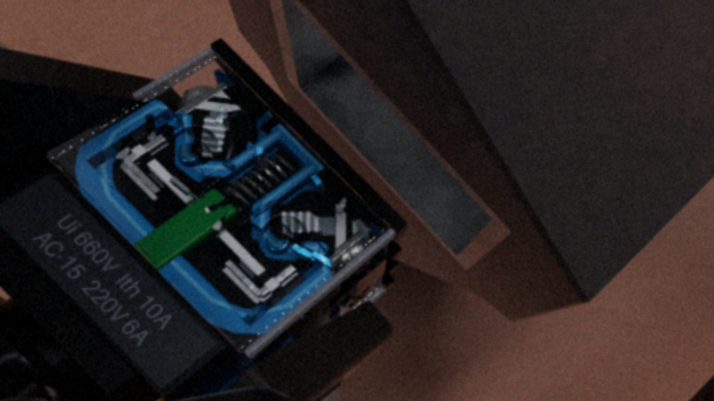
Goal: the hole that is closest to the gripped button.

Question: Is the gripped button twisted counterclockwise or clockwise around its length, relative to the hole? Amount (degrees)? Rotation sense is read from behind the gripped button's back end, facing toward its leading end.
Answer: counterclockwise, 8°
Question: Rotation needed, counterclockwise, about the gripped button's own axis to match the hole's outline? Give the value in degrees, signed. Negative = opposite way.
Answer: -8
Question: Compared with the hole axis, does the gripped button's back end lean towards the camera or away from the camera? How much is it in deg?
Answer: towards, 8°
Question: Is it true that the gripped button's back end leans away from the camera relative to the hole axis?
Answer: no
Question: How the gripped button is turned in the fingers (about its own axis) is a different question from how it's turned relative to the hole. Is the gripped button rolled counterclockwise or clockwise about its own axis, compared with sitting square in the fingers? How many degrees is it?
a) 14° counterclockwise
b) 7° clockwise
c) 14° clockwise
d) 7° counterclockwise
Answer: d
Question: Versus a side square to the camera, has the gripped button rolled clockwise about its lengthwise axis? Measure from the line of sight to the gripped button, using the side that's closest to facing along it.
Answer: no
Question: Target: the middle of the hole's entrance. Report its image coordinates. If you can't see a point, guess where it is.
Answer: x=382, y=144
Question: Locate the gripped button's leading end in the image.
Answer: x=317, y=176
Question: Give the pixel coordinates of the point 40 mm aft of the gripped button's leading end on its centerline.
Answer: x=83, y=353
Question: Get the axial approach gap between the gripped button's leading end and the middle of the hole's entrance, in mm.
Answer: 11 mm
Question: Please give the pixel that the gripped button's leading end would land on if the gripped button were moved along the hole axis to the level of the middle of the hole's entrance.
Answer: x=370, y=133
